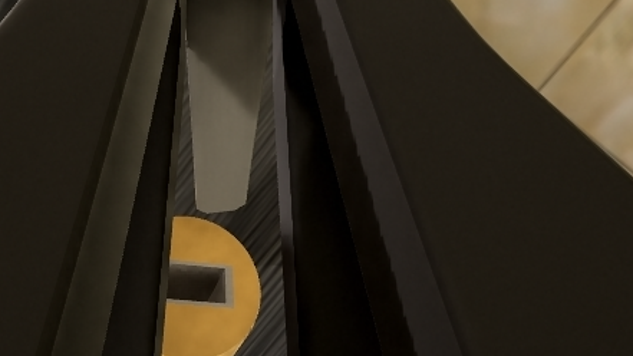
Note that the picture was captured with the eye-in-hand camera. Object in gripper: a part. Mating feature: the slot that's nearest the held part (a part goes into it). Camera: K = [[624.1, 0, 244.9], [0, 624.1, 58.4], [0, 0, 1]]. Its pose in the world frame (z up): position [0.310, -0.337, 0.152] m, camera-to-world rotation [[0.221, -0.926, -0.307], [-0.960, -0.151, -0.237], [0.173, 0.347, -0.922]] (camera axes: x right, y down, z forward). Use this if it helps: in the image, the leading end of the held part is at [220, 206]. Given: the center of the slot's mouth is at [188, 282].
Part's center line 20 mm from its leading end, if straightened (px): [255, 130]
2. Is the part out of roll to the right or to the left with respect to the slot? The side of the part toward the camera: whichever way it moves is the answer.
Right
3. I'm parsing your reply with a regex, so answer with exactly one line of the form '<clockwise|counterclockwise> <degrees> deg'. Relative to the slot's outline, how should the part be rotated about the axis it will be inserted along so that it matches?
clockwise 6.7 deg
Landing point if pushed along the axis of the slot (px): [189, 273]
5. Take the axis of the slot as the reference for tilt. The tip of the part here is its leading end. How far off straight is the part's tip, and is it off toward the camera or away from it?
4.7°, away from the camera
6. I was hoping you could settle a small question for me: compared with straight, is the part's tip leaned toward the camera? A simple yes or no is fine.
No
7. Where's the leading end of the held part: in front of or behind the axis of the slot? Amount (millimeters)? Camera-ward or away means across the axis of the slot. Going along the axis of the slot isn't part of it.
Behind, 2 mm
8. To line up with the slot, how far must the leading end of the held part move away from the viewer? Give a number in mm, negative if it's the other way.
-2
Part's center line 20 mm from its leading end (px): [223, 127]
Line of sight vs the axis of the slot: 28.3°
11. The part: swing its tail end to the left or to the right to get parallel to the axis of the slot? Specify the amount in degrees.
Right, 12.2°
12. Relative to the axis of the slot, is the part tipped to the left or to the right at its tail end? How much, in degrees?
Left, 12.2°
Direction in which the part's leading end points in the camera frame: [-0.05, 0.72, 0.69]
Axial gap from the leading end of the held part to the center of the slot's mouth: 23 mm
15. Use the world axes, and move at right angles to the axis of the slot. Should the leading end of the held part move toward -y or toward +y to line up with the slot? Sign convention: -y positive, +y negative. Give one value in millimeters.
0
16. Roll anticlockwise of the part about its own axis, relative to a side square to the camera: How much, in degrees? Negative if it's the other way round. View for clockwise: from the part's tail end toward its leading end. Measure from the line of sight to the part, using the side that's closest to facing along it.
9.6
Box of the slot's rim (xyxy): [149, 261, 225, 303]
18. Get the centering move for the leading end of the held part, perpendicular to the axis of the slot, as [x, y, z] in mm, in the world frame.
[-0.7, 0.2, 1.6]
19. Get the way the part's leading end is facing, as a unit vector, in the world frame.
[-0.89, -0.23, -0.40]
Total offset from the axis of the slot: 2 mm
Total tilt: 13.1°
